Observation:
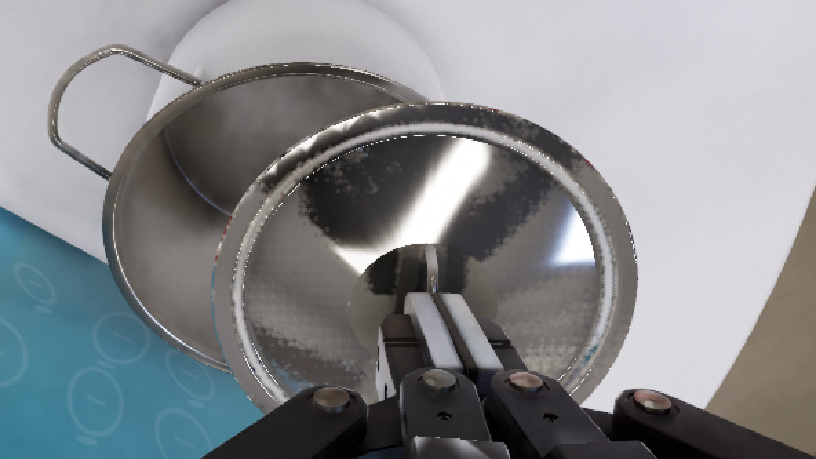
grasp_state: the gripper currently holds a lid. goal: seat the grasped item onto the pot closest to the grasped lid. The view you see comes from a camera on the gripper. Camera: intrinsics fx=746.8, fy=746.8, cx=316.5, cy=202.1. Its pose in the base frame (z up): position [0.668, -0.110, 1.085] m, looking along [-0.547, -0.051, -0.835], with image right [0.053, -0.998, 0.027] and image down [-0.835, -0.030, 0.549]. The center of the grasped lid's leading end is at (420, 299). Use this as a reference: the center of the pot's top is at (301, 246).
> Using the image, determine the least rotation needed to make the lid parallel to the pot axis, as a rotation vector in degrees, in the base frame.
[3, -10, 0]

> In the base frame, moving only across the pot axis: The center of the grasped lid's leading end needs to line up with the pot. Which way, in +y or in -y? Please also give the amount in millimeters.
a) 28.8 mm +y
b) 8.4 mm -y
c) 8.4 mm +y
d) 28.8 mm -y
a

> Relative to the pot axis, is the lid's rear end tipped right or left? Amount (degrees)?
Left, 1°

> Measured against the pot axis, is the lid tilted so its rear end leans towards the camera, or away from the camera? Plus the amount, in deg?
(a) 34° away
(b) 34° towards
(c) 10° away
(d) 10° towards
d

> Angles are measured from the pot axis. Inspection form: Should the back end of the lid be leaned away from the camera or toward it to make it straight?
The back end should be leaned 10° away from the camera.

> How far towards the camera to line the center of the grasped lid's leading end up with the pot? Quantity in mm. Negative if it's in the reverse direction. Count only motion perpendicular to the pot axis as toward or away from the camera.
11.5

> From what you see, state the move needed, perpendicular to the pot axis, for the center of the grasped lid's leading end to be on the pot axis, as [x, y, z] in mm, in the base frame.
[6.5, 28.8, 0.0]

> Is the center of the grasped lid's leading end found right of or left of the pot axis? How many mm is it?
Right, 27.2 mm

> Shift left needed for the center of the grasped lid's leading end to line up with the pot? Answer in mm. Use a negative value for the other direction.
27.2
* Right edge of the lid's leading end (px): (605, 280)
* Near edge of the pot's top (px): (270, 62)
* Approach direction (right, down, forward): [-0.03, -0.55, 0.84]
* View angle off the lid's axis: 31°
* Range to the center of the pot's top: 18.4 cm
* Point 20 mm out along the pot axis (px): (302, 300)
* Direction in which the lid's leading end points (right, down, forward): [0.02, -0.39, 0.92]
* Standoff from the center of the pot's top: 11.1 mm
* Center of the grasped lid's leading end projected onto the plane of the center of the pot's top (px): (414, 270)
